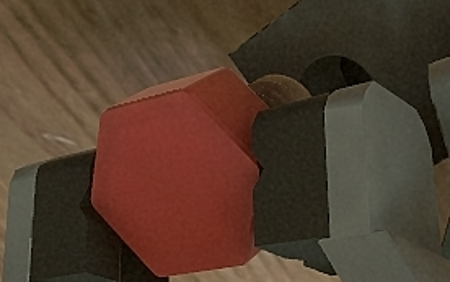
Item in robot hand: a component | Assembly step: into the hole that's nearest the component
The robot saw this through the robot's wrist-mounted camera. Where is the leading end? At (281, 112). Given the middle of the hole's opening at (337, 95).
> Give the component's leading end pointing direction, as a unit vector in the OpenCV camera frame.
[0.52, -0.23, 0.82]
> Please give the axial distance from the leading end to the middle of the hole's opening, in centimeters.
1.48 cm
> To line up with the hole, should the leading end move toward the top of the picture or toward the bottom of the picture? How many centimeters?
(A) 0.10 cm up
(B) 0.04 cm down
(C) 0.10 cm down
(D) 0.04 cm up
C
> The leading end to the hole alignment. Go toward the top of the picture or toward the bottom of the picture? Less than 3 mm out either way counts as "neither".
neither
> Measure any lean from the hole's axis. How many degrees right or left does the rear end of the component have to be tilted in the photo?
2° right.
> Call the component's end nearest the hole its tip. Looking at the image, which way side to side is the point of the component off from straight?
Right
